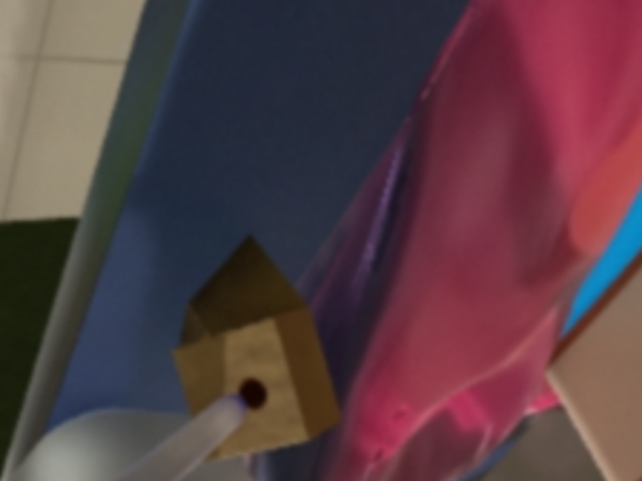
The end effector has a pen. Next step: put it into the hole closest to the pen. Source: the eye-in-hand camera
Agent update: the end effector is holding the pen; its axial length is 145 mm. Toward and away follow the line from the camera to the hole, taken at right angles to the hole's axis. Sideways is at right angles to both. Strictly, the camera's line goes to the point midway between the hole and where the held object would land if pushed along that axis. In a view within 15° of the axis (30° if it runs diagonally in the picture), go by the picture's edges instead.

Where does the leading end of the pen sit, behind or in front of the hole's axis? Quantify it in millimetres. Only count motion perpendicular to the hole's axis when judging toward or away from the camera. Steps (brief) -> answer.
Leading end at (236, 405), hole at (252, 394)
Gap along the axis ≈ 18.7 mm
Pushed straight in, it lands at (267, 391)
Its miss has a component of 14.8 px toward the viewer
Scale that way ≈ 2.88 px/mm
Offset = 14.8 / 2.88 = 5.1 mm
Final answer: In front, 5.1 mm
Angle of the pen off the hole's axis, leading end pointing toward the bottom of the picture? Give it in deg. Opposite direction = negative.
-9
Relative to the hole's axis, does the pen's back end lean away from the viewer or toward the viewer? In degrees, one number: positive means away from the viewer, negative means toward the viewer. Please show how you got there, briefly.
Leading end at (236, 405)
30 mm back along its center line: (189, 445)
If it were straight, that would be at (173, 430)
The difference has a component of 7.9 px toward the viewer
At about 3.28 px/mm, that's 7.9 / 3.28 = 2.4 mm
Its back end leans asin(2.4 / 30) = 5° that way, so its leading end points away from the viewer
Final answer: -5
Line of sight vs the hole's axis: 31°
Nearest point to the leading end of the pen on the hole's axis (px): (220, 407)
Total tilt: 10°
